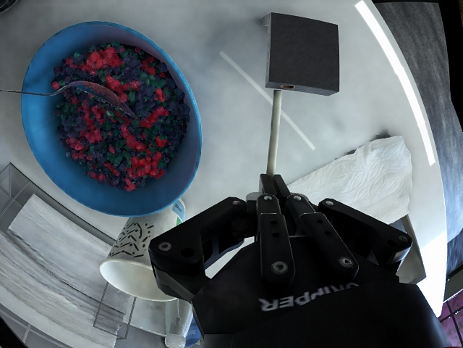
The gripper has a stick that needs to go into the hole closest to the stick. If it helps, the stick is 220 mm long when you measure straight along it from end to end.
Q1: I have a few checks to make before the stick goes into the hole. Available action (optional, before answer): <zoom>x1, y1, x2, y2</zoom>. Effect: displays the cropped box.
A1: <zoom>230, 50, 330, 150</zoom>
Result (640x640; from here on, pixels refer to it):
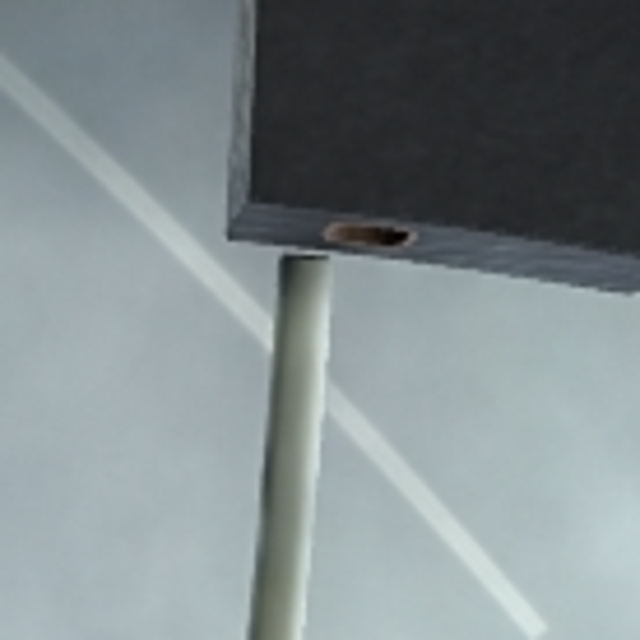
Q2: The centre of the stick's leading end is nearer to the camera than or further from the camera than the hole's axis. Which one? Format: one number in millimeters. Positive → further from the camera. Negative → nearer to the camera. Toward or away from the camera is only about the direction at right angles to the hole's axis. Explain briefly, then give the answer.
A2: Leading end at [306, 255], hole at [369, 235]
Gap along the axis ≈ 0.6 mm
Pushed straight in, it lands at [306, 249]
Its miss has a component of 19.1 px further from the camera
Scale that way ≈ 2.19 px/mm
Offset = 19.1 / 2.19 = 8.7 mm
Answer: 8.7
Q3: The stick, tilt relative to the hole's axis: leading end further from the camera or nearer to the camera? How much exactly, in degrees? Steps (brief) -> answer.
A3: If it were straight, the stick would be seen about 77° from end-on
It's seen about 91° from end-on
Its rear end leans 91 - 77 = 14° further from the camera, so its leading end points nearer to the camera
Answer: nearer, 14 degrees
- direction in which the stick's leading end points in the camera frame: [0.03, -0.92, -0.40]
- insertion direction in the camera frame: [0.07, -0.98, -0.17]
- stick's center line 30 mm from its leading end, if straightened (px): [287, 537]
